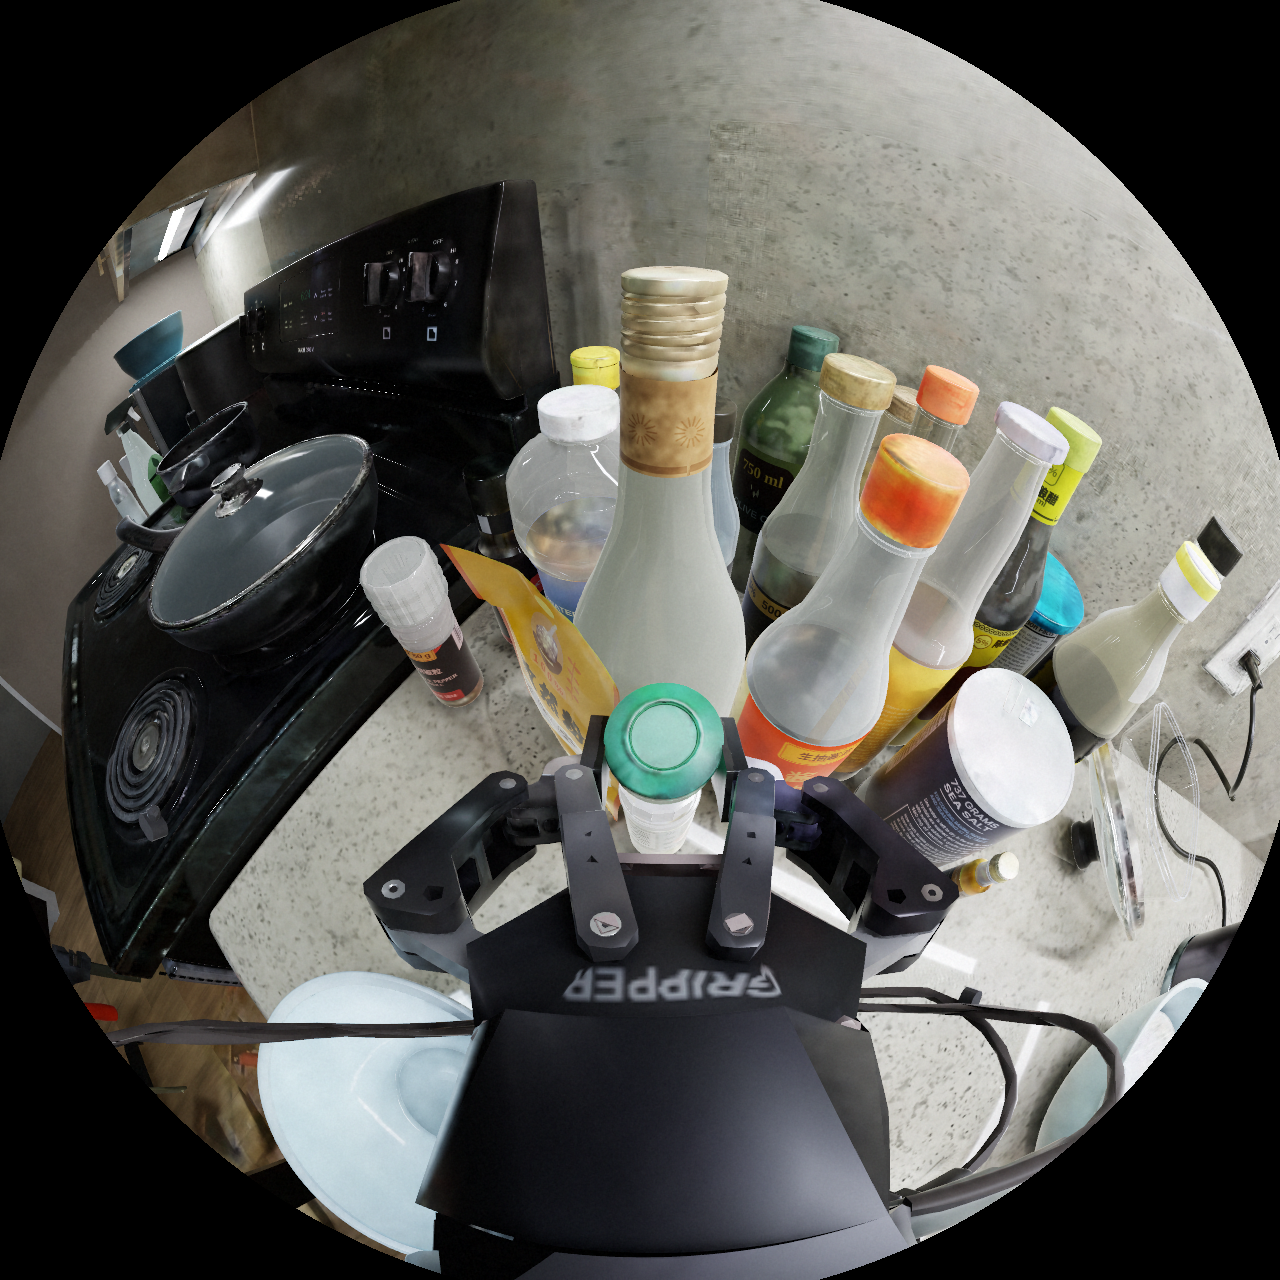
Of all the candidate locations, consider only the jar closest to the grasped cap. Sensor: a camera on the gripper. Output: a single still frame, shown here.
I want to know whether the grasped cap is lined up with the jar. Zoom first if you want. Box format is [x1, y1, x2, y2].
[530, 670, 740, 880]
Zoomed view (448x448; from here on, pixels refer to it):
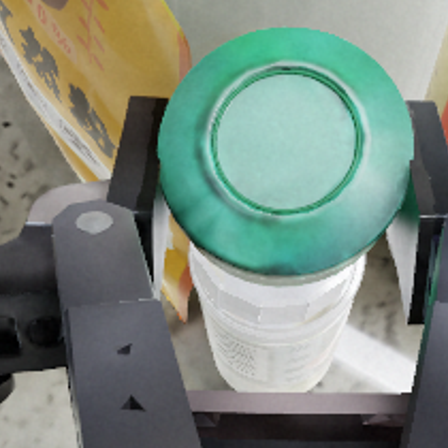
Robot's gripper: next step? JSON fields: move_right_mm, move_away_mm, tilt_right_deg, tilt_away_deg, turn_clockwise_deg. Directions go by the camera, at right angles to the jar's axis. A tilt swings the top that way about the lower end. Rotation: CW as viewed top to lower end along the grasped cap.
{"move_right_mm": -0.5, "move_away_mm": 1.8, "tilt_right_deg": -1, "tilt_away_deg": 7, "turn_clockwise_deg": 0}
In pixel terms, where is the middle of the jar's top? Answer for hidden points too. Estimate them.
x=277, y=223
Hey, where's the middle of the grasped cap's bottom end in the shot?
x=285, y=172
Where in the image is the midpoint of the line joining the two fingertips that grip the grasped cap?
x=280, y=143
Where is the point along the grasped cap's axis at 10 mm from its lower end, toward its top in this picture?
x=288, y=155
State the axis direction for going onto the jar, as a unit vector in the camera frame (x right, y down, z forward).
[0.00, 0.60, 0.80]
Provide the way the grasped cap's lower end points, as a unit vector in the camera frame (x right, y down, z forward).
[0.00, 0.49, 0.87]
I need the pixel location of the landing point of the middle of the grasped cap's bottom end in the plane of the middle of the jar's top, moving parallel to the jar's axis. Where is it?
x=278, y=232
